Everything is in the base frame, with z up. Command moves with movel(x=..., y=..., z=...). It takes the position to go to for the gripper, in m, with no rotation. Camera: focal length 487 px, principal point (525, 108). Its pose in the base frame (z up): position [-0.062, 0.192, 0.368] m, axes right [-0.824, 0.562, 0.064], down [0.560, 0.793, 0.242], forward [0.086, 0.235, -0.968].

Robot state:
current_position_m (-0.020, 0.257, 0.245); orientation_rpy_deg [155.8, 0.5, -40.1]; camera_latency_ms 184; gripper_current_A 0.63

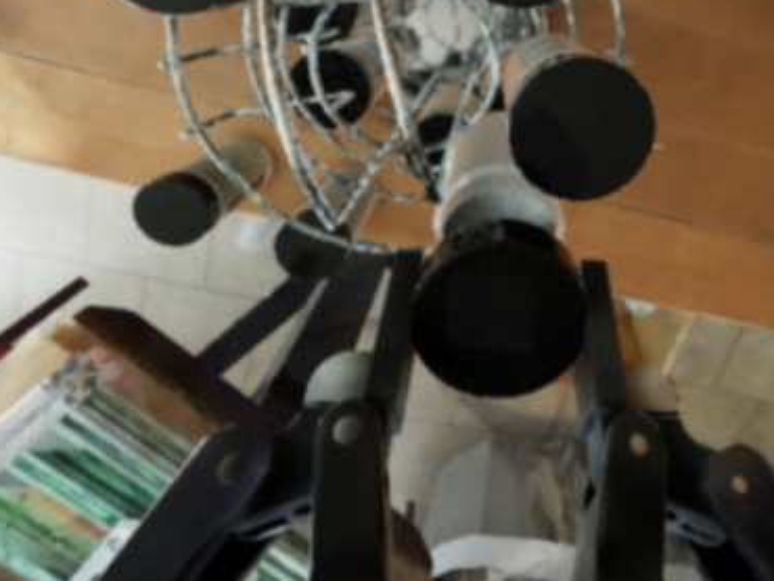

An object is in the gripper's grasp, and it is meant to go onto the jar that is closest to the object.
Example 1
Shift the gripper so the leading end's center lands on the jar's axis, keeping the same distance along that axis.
movel(x=-0.021, y=0.256, z=0.245)
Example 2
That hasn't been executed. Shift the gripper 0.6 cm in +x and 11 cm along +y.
movel(x=-0.014, y=0.367, z=0.245)
